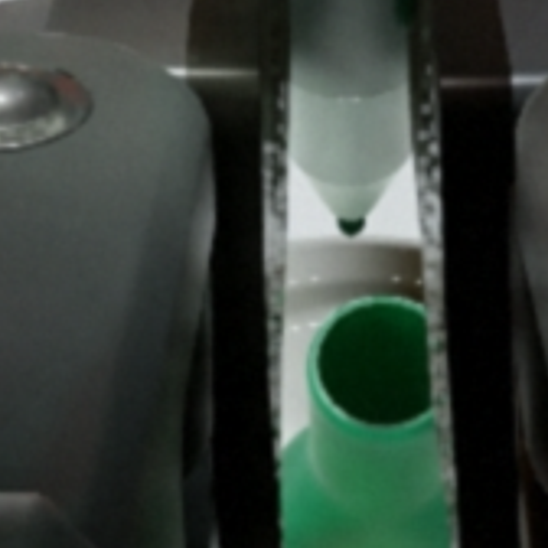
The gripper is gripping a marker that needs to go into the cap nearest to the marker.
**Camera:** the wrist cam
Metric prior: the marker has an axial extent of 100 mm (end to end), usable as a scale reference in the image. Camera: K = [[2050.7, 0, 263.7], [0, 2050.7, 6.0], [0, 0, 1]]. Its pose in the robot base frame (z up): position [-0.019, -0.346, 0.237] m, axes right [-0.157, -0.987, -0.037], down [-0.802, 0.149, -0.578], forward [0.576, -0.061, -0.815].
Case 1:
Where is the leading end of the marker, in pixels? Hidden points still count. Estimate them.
(351, 238)
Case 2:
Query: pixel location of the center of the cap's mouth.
(383, 363)
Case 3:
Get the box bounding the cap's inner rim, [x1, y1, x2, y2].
[316, 302, 451, 426]
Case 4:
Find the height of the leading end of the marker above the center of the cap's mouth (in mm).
14.1 mm
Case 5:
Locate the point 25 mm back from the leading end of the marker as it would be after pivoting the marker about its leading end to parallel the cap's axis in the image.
(350, 16)
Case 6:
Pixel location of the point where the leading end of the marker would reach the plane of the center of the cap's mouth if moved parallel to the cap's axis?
(351, 335)
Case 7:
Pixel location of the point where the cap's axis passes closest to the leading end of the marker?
(386, 267)
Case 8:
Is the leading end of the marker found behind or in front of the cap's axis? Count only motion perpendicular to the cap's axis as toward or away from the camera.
behind
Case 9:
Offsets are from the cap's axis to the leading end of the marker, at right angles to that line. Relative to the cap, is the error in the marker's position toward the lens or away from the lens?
Away from the lens
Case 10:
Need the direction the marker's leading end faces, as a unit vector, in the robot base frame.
[0.01, -0.01, -1.00]
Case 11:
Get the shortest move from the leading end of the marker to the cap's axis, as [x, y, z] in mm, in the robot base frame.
[-2.5, -1.8, 0.0]
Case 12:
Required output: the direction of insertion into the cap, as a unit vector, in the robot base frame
[0.00, 0.00, -1.00]
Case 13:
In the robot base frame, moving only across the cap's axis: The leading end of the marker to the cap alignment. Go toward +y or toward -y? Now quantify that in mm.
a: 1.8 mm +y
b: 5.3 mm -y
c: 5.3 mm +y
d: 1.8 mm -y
d
